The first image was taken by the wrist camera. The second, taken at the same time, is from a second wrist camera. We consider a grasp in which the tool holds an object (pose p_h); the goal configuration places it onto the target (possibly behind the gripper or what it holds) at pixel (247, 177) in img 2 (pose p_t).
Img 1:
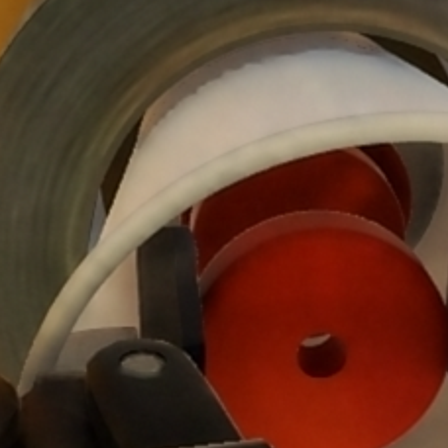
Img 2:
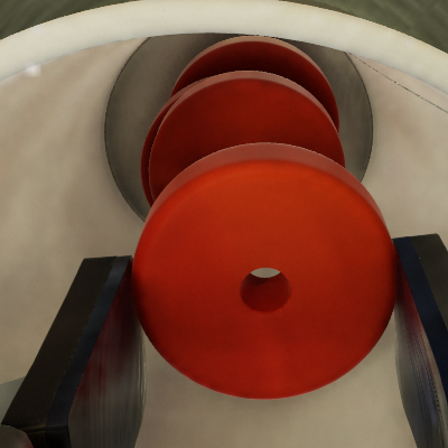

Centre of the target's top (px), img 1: [299, 248]
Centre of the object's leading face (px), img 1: [310, 324]
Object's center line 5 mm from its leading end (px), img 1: [316, 339]
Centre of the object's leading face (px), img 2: [265, 256]
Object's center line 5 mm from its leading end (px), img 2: [265, 273]
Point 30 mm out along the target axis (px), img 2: [246, 250]
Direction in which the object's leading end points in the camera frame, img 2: [-0.03, -0.28, 0.96]
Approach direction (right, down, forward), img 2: [-0.04, -0.26, 0.97]
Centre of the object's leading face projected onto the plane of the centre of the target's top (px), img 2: [262, 182]
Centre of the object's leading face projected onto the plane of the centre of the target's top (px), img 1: [284, 241]
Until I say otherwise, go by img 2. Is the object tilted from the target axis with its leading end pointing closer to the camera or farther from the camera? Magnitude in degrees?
1° closer
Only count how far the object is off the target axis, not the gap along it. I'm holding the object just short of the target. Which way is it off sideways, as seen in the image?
Right.
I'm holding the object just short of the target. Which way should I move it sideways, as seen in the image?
Left.
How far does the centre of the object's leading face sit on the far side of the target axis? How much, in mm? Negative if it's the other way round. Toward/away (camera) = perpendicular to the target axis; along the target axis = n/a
1
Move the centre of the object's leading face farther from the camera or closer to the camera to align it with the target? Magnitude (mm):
1 mm closer
